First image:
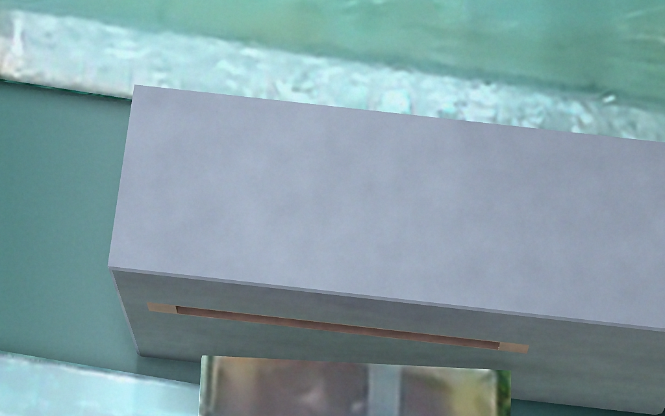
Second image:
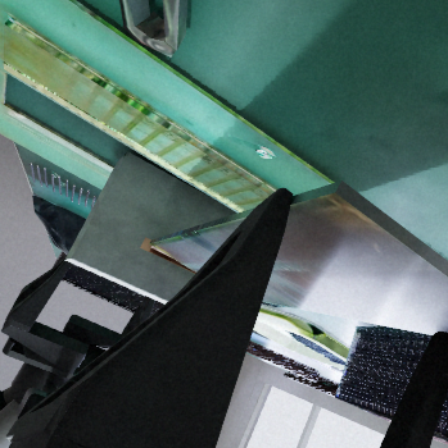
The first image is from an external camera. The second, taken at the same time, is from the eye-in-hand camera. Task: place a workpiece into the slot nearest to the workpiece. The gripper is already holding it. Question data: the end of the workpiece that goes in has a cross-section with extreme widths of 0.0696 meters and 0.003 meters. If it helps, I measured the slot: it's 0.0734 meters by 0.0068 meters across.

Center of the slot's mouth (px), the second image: (198, 269)
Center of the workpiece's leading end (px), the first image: (356, 361)
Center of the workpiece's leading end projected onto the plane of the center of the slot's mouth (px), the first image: (360, 328)
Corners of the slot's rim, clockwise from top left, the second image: (153, 242), (243, 286), (239, 294), (149, 251)
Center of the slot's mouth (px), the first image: (337, 327)
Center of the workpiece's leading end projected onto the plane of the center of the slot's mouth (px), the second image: (190, 269)
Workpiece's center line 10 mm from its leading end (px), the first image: (355, 405)
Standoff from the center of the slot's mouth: 7.9 mm
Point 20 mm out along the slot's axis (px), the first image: (326, 414)
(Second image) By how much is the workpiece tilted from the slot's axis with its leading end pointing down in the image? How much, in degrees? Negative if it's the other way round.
-1
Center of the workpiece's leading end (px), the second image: (193, 268)
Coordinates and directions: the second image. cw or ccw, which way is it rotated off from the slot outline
cw
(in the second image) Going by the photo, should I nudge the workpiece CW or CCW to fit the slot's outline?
Nudge it 7° CCW.
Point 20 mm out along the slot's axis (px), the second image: (207, 269)
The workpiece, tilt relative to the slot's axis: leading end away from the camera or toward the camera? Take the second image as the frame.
Away
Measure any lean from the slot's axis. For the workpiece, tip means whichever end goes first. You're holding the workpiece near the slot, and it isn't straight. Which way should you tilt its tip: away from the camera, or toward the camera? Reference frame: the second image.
toward
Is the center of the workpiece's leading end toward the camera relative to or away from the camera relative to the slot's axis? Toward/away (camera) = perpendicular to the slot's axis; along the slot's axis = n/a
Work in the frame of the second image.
Toward
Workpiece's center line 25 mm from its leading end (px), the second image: (202, 269)
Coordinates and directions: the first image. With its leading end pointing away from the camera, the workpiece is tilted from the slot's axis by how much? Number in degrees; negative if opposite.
3
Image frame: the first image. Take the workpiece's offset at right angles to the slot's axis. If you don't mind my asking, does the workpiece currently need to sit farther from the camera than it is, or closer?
farther
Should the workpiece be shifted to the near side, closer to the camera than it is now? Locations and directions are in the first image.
No
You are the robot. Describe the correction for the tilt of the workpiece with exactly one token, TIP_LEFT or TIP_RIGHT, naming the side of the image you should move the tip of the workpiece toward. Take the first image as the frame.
TIP_RIGHT
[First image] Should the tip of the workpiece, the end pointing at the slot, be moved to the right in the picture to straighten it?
Yes
